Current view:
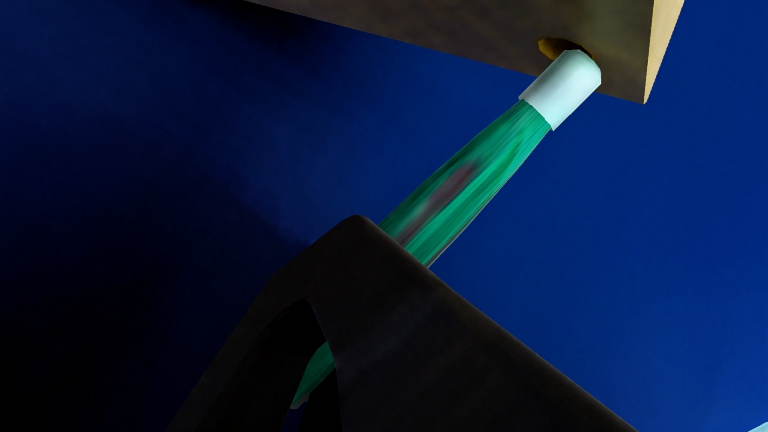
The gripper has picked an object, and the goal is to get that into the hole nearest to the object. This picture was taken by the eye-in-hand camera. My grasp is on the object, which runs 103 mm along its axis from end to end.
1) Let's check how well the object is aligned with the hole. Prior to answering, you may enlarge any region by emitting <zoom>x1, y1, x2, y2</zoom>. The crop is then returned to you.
<zoom>380, 0, 700, 320</zoom>
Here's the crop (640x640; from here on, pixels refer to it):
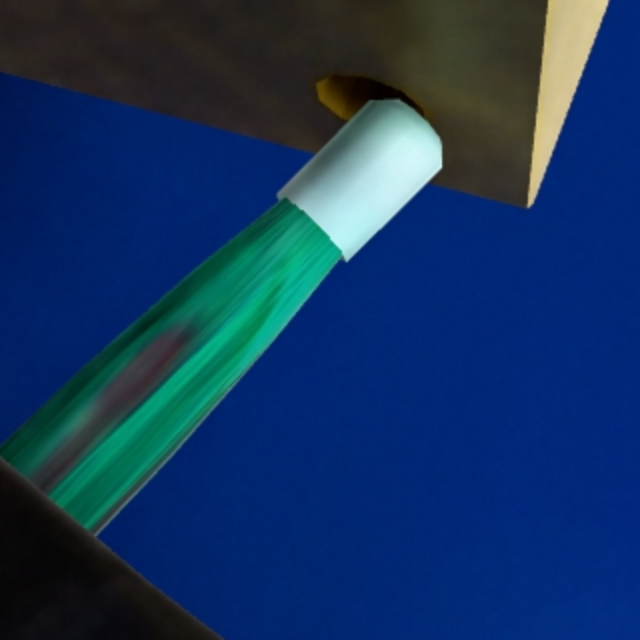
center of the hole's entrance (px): (370,104)
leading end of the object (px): (419,120)
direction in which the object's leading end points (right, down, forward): [0.70, -0.70, -0.10]
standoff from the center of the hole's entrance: 1.9 mm
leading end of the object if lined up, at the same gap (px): (358,133)
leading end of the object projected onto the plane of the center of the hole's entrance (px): (431,89)

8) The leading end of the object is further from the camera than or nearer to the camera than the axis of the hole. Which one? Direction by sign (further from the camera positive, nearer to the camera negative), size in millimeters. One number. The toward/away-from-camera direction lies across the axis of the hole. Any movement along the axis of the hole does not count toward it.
-4.4

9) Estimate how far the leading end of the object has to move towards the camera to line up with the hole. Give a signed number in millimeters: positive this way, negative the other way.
-4.4

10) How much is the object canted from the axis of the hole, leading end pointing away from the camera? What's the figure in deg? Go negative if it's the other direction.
-10

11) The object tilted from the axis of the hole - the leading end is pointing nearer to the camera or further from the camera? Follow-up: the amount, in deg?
10° nearer

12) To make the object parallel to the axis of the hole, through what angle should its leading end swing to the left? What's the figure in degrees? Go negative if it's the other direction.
24
